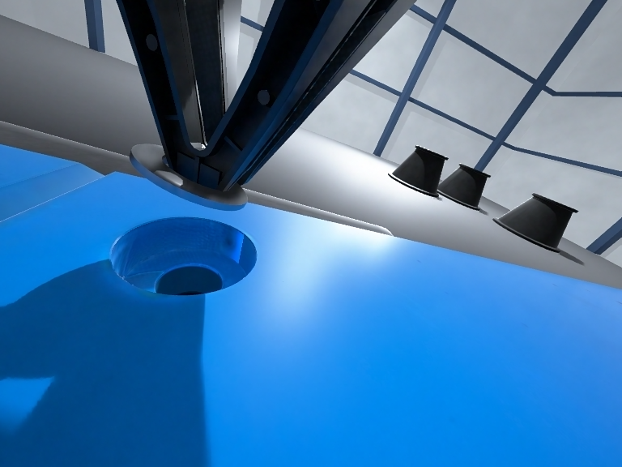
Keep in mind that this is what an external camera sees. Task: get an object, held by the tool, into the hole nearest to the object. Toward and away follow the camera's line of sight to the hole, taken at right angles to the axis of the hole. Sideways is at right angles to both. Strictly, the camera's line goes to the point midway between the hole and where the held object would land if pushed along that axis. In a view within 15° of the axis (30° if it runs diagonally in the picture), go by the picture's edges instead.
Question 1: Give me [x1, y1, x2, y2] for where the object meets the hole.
[70, 100, 330, 360]
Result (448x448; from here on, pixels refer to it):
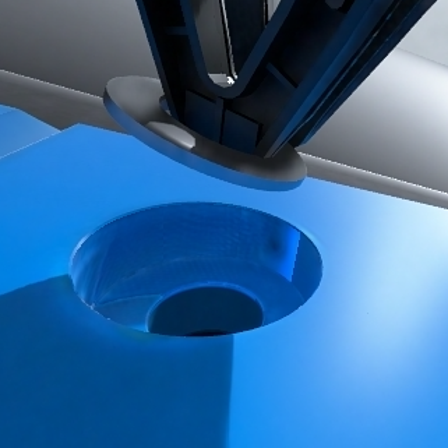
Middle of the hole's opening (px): (213, 255)
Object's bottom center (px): (216, 140)
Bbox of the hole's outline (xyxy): [70, 202, 320, 335]
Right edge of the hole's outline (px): (320, 258)
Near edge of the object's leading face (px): (213, 178)
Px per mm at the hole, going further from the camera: 3.2
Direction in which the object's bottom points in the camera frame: [-0.53, 0.80, 0.28]
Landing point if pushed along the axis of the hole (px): (208, 249)

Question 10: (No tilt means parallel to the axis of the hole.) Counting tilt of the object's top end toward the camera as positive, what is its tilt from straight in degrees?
-2°

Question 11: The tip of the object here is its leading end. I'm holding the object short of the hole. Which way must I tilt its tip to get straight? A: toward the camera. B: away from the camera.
B

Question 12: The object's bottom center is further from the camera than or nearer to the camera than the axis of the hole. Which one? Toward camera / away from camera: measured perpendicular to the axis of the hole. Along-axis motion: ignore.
Further

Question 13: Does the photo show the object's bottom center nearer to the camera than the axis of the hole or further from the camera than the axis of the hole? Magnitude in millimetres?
Further, 1.9 mm

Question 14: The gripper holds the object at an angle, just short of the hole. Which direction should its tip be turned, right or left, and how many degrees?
Right, 17 degrees

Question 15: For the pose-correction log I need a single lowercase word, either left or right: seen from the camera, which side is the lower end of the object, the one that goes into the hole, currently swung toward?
left
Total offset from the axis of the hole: 2.1 mm
